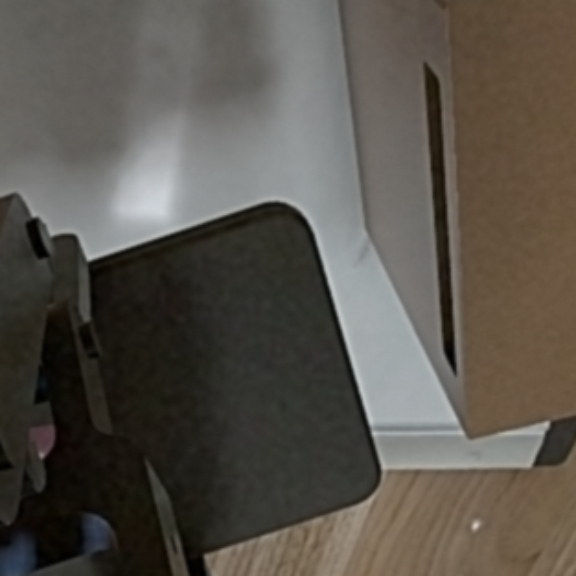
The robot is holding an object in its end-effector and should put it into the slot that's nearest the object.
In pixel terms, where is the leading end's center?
(347, 350)
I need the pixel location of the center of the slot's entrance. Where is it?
(441, 234)
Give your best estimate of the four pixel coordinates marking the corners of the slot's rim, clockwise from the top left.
(423, 58), (439, 79), (457, 380), (443, 352)
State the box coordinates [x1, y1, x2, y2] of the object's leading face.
[301, 202, 388, 484]
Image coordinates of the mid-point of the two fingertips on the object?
(94, 429)
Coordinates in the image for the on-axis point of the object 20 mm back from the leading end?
(245, 384)
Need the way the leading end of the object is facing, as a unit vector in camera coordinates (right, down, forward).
[0.95, -0.32, -0.02]
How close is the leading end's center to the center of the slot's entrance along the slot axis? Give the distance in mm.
21.5 mm
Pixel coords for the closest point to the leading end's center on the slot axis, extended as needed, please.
(327, 261)
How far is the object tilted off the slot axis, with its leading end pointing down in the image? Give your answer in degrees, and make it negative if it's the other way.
-5
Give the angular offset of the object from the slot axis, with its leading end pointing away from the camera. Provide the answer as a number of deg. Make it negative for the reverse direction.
-1
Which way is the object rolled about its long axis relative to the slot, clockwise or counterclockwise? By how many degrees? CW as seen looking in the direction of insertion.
12° counterclockwise
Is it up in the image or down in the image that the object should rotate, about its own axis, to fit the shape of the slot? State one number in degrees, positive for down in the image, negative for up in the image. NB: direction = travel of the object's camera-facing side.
12
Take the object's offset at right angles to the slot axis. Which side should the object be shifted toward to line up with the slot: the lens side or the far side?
the lens side
